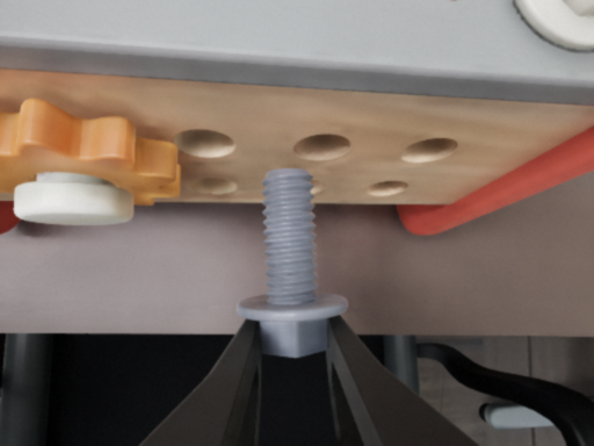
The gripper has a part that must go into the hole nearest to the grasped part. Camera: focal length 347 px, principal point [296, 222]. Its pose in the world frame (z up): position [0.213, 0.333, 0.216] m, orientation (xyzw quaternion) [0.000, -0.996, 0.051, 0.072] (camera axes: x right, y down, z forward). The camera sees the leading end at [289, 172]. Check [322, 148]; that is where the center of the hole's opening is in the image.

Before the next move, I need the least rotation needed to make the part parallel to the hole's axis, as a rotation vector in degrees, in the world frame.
[12, 0, -2]

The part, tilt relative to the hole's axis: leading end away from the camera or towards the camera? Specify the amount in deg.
towards, 12 degrees

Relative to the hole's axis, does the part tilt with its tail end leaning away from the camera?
yes

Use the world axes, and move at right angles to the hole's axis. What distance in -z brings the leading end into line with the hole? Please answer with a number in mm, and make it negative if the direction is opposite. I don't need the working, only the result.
-3.1

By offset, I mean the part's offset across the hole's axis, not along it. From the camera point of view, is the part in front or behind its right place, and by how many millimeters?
Behind, 1.2 mm

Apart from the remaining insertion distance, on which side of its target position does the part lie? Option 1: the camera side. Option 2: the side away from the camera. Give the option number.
2

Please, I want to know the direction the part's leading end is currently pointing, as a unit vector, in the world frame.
[0.04, -1.00, 0.05]
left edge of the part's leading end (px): [265, 173]
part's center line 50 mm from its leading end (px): [295, 338]
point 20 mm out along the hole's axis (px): [326, 210]
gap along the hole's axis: 6.9 mm
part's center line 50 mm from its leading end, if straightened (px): [295, 345]
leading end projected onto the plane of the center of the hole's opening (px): [288, 151]
